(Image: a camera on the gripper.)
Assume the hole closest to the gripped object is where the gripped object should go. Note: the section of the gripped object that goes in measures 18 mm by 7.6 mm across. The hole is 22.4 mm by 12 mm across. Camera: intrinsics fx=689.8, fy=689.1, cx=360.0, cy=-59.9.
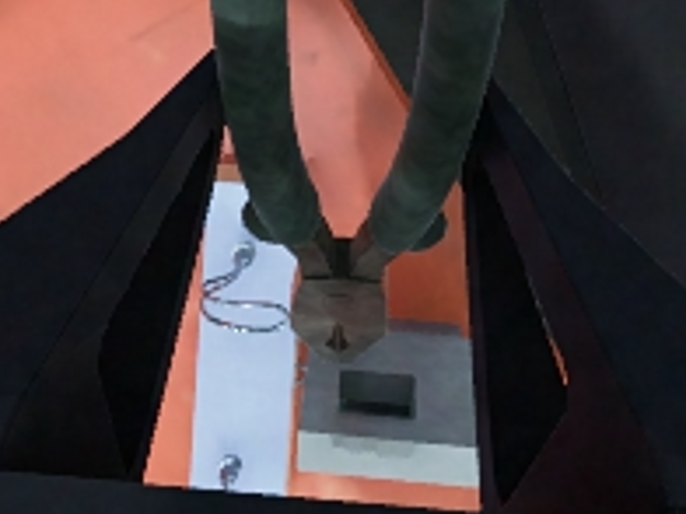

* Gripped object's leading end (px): [336, 354]
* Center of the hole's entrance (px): [377, 393]
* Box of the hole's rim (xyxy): [336, 368, 416, 419]
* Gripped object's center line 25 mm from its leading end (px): [339, 315]
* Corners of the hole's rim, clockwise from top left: [340, 368], [415, 375], [416, 419], [336, 412]
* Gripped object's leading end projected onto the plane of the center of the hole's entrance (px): [335, 382]
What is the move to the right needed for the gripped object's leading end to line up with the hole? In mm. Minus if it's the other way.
12.5
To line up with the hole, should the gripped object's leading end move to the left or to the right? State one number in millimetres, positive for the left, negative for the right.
-12.5
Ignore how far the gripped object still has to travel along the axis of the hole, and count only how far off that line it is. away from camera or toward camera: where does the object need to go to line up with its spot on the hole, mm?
toward camera, 1.5 mm
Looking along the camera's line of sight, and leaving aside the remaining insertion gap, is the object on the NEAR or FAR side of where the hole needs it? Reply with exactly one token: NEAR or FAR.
FAR
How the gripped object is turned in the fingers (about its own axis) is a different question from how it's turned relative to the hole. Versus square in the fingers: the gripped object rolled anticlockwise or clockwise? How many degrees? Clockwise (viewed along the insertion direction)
1° anticlockwise
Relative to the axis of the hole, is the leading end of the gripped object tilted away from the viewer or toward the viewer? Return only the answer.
Away
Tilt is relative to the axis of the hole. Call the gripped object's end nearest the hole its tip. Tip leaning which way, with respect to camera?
Away from the camera.
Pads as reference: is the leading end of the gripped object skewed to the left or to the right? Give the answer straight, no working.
Right
